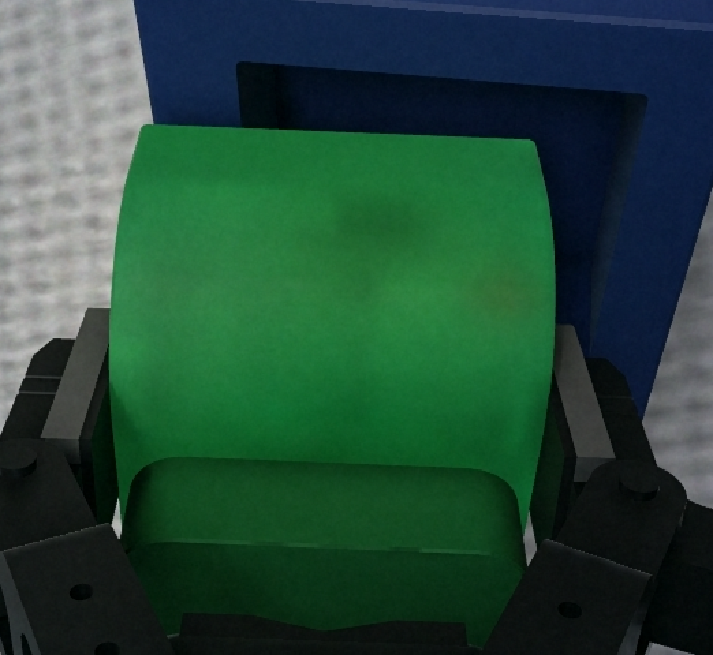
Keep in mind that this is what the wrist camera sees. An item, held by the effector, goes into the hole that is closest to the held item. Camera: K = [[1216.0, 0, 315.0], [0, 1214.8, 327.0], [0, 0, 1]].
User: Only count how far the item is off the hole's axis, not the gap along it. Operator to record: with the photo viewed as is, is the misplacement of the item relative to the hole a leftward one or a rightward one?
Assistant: Leftward

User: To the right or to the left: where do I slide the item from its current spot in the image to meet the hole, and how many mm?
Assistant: To the right, 15 mm

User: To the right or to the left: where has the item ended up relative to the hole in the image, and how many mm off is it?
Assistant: To the left, 15 mm

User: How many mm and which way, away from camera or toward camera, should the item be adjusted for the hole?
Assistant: 7 mm toward the camera.

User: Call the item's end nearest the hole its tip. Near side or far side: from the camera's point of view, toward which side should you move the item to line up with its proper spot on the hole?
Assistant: Near side

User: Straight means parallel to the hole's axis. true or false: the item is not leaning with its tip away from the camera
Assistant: false

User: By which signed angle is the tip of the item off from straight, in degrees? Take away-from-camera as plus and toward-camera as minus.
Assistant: +13°

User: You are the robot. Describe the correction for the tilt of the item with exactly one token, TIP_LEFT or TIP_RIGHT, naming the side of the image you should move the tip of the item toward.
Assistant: TIP_RIGHT

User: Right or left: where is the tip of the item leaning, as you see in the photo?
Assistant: left

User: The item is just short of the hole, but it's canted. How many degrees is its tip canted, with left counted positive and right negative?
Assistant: +7°

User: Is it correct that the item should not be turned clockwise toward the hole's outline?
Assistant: Yes

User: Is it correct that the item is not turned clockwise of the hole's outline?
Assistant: No
